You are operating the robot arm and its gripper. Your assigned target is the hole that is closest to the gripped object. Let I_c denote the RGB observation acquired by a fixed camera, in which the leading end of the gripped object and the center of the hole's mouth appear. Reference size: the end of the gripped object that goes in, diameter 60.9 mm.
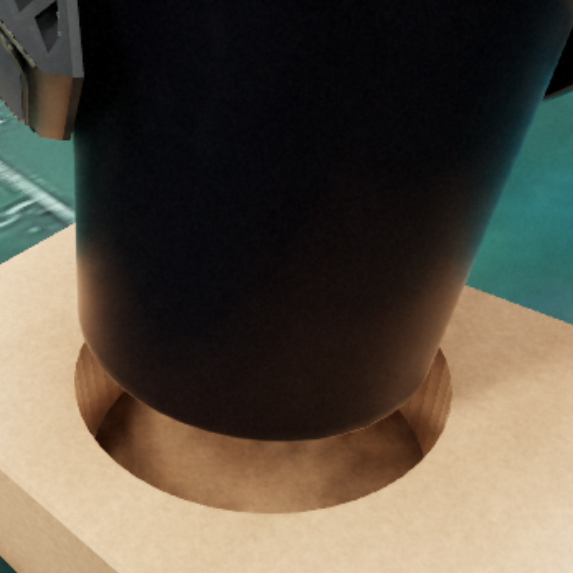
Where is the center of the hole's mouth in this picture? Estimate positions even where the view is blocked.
(255, 362)
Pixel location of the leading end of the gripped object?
(251, 311)
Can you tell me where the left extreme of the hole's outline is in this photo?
(77, 356)
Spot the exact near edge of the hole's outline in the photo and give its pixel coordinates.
(252, 513)
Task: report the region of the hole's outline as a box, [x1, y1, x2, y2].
[75, 260, 452, 513]
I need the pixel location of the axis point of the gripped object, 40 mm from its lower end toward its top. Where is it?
(290, 88)
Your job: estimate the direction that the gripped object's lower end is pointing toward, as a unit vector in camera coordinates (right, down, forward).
[-0.02, 0.76, 0.65]
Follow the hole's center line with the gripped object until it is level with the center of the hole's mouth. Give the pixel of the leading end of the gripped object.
(250, 333)
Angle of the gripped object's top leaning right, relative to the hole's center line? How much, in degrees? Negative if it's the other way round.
7
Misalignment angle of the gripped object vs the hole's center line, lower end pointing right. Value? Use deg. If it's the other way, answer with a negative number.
-7
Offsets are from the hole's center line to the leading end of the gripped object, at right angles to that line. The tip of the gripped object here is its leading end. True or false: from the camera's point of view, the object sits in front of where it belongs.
False
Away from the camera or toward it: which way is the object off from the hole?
away
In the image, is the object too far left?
Yes
